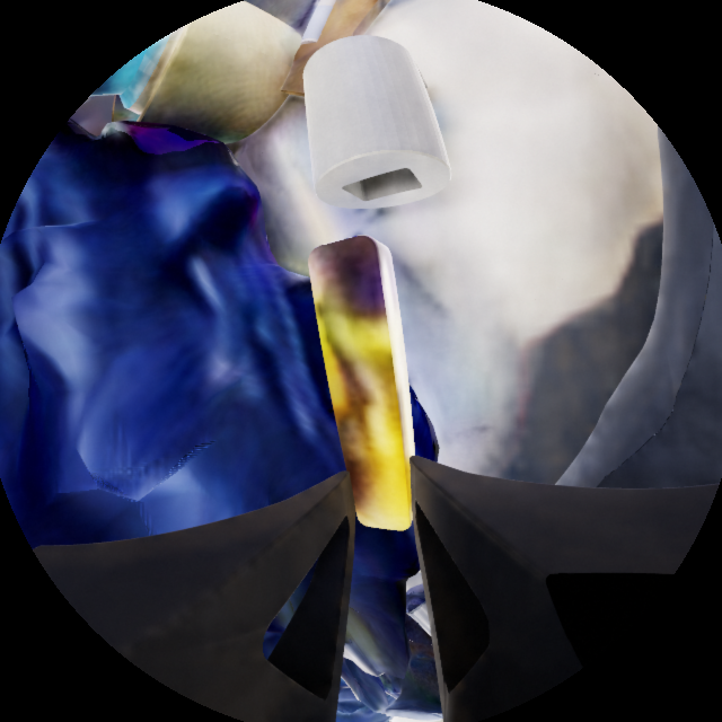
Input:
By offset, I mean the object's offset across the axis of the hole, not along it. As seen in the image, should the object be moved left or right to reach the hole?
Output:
Right
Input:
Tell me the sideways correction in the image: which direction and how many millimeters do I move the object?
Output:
Right, 12 mm
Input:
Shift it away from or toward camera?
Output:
Away
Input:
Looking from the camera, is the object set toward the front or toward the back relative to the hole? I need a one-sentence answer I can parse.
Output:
It is set toward the front.
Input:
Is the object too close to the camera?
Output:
Yes.
